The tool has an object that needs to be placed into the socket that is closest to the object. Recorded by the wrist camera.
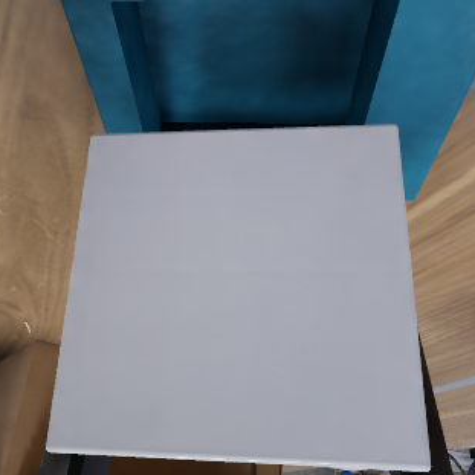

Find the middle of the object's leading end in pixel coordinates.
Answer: (247, 195)
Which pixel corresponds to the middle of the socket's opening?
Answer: (250, 105)
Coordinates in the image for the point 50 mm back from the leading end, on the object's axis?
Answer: (243, 387)
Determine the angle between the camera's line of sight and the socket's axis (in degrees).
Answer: 45.3°
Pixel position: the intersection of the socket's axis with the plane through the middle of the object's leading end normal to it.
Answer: (247, 195)
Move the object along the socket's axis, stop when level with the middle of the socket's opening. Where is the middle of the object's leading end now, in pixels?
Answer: (250, 104)
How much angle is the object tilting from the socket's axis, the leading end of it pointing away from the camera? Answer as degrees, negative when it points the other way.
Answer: -8.9
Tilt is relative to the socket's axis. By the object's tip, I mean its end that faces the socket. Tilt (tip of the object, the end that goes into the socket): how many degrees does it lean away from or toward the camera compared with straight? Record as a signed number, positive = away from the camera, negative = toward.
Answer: -8.9°
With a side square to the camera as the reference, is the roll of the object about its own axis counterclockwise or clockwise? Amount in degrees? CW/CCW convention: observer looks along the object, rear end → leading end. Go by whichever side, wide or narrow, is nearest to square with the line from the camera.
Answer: counterclockwise, 4.0°
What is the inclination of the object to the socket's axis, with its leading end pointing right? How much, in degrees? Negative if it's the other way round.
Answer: -0.9
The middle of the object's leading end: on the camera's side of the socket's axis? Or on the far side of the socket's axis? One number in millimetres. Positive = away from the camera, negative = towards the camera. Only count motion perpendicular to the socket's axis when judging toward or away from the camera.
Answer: -0.1
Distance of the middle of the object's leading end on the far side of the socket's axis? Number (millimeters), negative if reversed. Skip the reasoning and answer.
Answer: -0.1
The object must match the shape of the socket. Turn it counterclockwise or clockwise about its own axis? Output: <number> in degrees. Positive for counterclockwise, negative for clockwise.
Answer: -3.4
